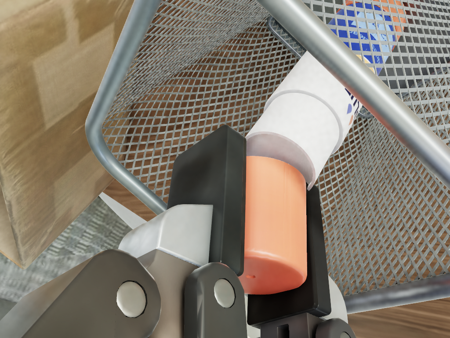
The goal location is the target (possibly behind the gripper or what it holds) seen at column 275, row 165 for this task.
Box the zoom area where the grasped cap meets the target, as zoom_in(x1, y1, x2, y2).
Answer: zoom_in(160, 50, 410, 300)
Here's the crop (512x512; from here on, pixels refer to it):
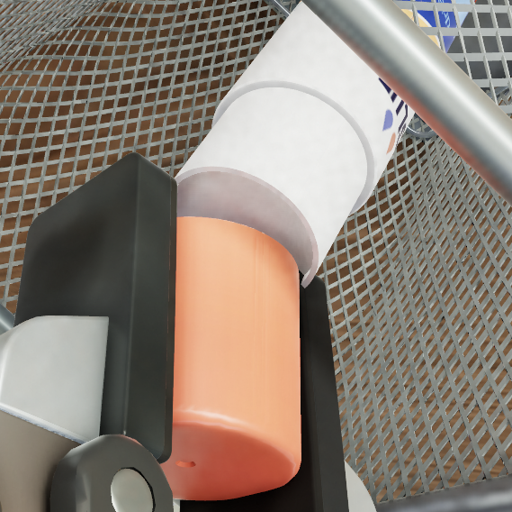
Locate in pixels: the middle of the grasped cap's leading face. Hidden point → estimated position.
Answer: [195, 274]
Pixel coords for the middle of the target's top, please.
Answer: [237, 236]
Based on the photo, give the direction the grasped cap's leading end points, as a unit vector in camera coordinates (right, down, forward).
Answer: [0.09, -0.83, 0.56]
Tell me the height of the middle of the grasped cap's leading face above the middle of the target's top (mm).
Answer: 7.6
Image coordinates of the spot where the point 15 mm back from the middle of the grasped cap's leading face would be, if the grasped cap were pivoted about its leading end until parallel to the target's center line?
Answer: [141, 355]
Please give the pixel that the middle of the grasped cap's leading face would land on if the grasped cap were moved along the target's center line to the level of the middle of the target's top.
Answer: [220, 238]
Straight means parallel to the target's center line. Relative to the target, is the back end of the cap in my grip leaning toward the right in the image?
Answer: Yes
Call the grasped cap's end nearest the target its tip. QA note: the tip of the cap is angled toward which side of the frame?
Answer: Left
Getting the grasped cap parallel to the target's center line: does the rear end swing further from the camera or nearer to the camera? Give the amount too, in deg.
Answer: 2° nearer
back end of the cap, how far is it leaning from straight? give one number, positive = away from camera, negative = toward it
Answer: +2°
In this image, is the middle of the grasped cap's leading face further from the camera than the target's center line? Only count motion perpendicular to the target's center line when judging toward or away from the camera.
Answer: yes
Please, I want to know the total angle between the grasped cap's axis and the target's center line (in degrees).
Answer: 26
